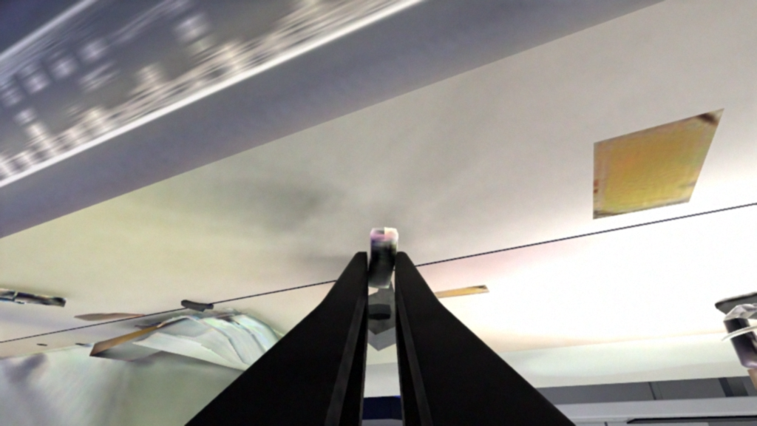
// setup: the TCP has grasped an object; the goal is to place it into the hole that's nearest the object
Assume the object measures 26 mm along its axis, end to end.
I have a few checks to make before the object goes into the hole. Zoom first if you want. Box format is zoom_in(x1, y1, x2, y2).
zoom_in(300, 200, 430, 330)
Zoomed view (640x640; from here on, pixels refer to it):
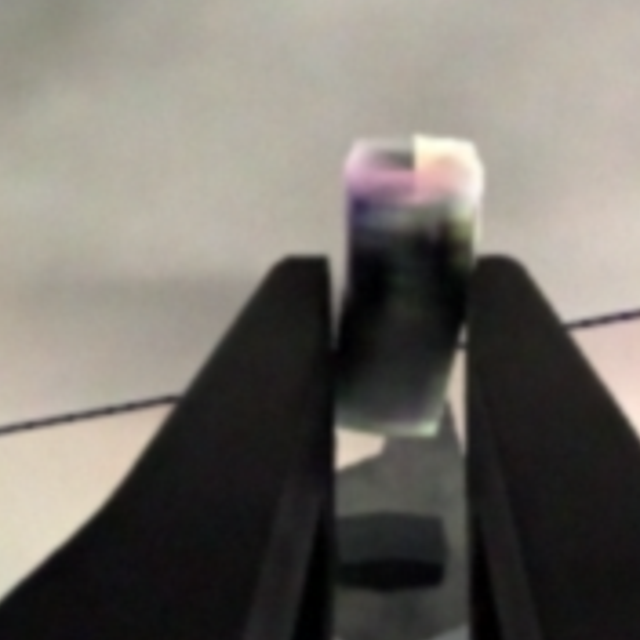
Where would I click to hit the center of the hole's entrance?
(386, 551)
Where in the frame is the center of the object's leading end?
(386, 405)
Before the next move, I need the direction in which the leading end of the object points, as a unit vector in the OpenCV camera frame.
[-0.06, 0.63, 0.77]
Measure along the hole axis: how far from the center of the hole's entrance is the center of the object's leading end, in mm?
8.9 mm
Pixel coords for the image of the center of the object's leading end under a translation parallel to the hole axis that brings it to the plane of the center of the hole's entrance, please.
(390, 450)
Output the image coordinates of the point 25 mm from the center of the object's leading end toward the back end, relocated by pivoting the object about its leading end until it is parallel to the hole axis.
(370, 238)
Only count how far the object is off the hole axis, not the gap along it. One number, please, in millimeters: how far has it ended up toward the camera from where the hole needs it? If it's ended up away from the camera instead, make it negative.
-6.9 mm
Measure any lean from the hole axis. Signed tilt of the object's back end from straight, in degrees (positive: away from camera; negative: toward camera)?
+8°
